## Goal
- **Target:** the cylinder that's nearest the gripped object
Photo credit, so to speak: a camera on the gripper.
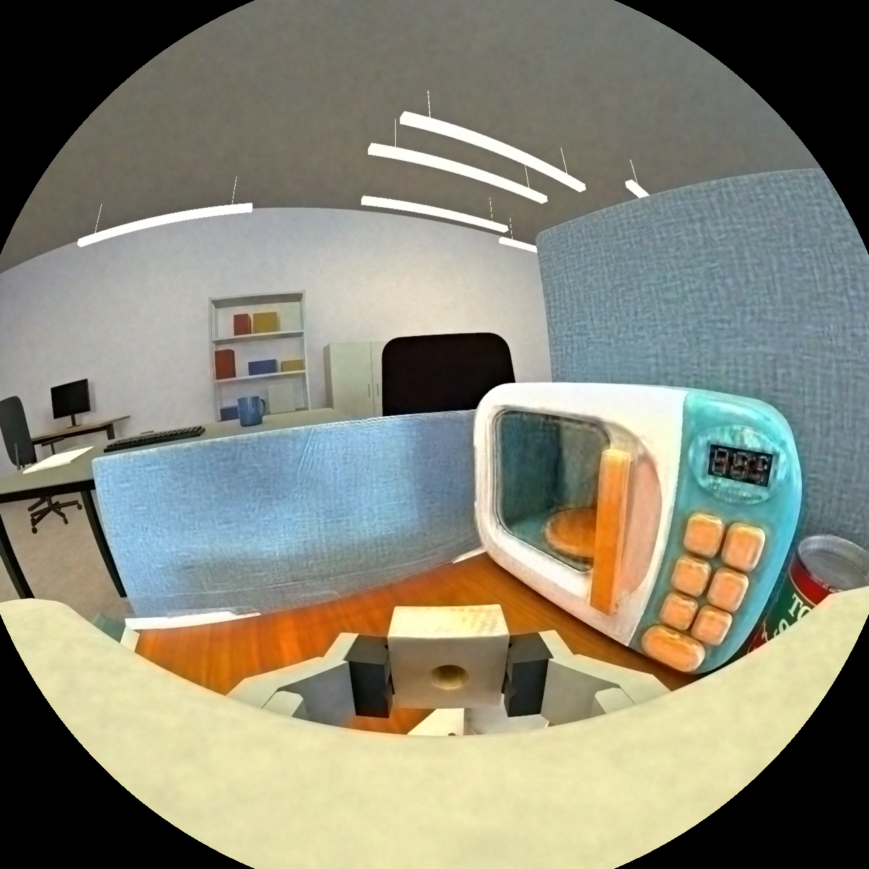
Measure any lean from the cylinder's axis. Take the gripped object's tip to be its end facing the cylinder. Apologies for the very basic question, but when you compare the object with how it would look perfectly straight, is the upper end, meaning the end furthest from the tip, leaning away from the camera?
Yes
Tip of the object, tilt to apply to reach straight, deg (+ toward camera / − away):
-8°
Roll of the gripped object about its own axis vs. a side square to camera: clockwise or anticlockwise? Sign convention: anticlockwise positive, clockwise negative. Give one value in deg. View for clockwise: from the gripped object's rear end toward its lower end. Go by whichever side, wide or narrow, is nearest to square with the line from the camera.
1
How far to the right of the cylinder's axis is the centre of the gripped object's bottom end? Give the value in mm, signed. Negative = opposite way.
-19.2
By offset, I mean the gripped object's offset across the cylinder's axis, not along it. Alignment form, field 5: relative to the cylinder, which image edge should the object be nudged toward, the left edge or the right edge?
Right edge
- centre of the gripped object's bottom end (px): [447, 692]
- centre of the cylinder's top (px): [508, 708]
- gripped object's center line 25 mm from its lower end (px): [448, 631]
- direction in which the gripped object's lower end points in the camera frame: [0.02, 1.00, 0.06]
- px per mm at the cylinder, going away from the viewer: 2.4
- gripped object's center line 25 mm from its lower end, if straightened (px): [445, 641]
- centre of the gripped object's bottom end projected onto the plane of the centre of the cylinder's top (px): [448, 712]
